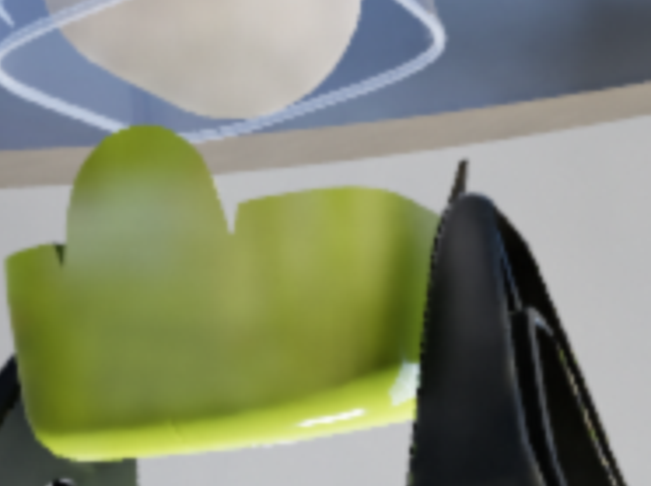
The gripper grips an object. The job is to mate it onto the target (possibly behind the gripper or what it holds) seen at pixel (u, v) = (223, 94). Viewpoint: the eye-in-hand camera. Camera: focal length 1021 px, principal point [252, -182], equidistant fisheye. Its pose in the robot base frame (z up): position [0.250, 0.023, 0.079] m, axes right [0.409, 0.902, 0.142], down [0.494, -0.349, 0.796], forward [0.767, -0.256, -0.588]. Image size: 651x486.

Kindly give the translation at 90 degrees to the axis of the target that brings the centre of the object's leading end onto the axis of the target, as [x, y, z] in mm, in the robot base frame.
[0.2, 0.1, 0.0]
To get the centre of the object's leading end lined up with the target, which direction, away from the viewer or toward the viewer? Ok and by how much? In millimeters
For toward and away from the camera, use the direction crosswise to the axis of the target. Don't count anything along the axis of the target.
0 mm
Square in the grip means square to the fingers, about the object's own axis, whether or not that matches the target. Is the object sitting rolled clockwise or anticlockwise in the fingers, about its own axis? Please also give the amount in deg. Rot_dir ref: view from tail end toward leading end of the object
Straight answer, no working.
7 degrees clockwise
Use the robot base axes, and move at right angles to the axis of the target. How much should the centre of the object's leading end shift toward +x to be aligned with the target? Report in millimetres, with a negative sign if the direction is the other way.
0
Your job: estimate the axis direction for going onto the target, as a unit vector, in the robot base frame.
[0.00, 0.00, -1.00]
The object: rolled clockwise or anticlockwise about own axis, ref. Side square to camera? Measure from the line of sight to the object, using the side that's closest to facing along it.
Anticlockwise
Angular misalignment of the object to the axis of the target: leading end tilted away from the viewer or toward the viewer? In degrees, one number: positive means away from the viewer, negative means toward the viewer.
-1
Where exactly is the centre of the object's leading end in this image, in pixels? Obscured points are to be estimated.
[233, 173]
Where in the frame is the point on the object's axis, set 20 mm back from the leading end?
[258, 347]
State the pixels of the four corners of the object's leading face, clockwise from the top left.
[90, 136], [170, 115], [337, 198], [276, 213]
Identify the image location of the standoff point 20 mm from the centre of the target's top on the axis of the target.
[247, 260]
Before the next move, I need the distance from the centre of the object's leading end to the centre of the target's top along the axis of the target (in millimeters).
10
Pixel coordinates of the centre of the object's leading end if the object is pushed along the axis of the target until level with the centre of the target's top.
[221, 93]
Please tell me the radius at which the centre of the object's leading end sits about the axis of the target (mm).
0
